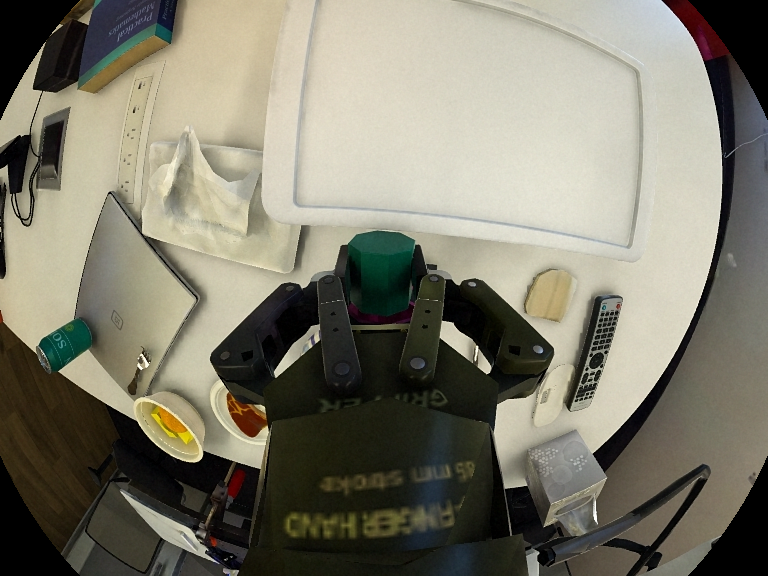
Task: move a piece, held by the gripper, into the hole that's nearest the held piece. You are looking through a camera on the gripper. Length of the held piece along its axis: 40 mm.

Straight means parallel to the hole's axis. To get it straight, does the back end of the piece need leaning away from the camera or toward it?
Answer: Away from the camera
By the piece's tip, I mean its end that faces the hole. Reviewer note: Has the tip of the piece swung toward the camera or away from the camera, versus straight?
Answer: The tip has swung 12° away from the camera.
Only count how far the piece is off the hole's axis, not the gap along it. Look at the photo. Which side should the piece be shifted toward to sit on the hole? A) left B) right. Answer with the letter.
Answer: B
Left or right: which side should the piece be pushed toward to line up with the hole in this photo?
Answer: right
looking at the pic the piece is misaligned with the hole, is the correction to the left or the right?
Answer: to the right
